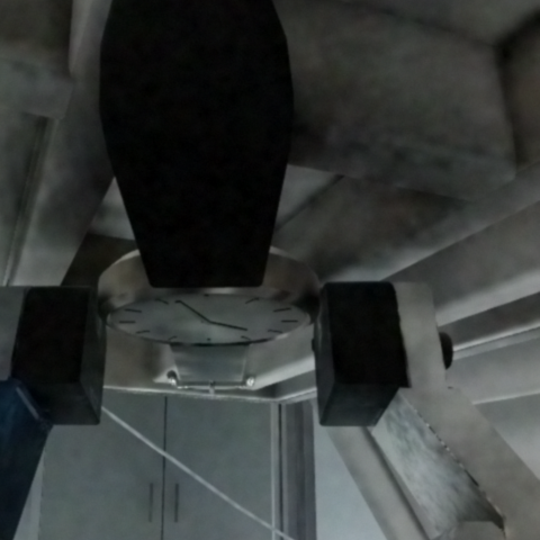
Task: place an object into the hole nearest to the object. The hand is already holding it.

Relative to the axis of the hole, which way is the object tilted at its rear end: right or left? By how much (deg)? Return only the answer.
1 degree right
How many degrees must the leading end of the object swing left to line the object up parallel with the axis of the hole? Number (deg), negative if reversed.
-1
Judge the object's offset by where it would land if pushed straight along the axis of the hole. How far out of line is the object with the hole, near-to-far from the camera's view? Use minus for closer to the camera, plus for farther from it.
-3.6 mm
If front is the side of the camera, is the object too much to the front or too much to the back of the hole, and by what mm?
Too much to the front, 3.6 mm.
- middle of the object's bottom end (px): [207, 275]
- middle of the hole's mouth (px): [210, 266]
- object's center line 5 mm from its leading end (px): [207, 305]
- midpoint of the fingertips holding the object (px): [207, 301]
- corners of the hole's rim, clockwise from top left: [134, 137], [467, 203], [247, 327], [49, 306]
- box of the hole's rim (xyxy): [49, 137, 467, 327]
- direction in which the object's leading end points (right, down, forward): [0.01, -0.97, 0.25]
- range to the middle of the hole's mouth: 10.9 cm
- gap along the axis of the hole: 2.9 mm
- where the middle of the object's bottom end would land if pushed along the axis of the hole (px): [208, 258]
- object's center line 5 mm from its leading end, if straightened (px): [207, 305]
